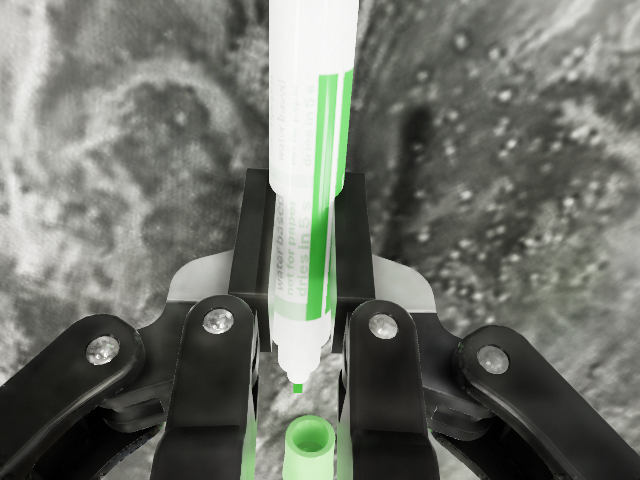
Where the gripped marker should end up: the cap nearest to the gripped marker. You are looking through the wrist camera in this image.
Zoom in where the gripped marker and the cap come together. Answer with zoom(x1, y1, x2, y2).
zoom(160, 250, 390, 480)
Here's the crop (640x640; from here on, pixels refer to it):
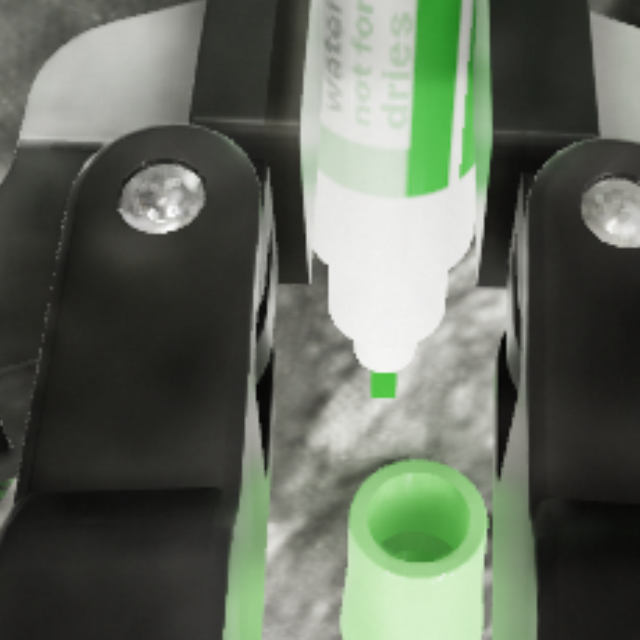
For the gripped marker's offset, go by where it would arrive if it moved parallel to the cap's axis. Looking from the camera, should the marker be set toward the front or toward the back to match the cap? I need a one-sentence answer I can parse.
It should be set toward the back.
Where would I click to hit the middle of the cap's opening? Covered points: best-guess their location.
(418, 516)
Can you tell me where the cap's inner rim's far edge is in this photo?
(420, 472)
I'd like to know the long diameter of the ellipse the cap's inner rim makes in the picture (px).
103 px
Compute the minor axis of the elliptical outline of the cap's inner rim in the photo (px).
90 px
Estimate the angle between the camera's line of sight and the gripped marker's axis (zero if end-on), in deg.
40°
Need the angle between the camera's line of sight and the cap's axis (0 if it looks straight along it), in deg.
36°
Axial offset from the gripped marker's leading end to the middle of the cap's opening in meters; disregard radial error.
0.0287 m
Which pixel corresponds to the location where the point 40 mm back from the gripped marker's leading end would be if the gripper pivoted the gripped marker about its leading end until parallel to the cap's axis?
(395, 100)
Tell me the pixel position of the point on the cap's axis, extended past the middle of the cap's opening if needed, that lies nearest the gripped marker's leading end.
(429, 356)
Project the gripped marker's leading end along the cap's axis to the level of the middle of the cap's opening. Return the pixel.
(376, 549)
